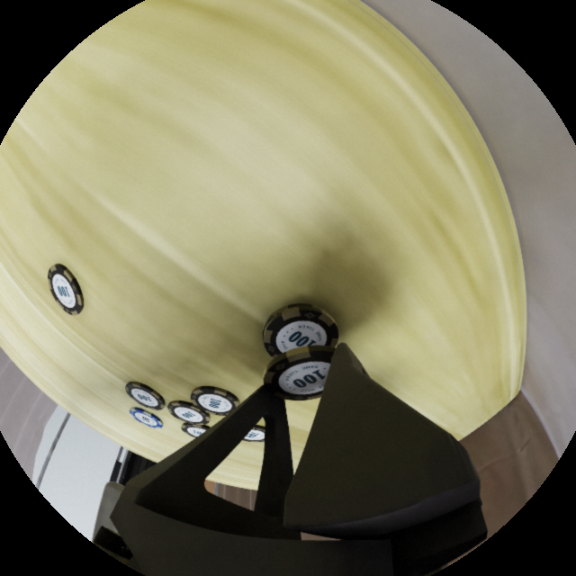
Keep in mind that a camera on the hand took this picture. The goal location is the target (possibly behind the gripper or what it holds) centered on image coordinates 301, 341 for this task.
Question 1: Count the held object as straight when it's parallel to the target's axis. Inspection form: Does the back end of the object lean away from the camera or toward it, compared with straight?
The back end leans 5° away from the camera.
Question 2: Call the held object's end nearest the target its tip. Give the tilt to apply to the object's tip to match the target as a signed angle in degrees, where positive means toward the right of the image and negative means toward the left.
+2°
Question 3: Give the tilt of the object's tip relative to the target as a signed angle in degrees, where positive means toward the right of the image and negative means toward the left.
-2°
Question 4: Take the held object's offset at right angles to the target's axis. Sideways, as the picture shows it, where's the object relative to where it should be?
Too far right
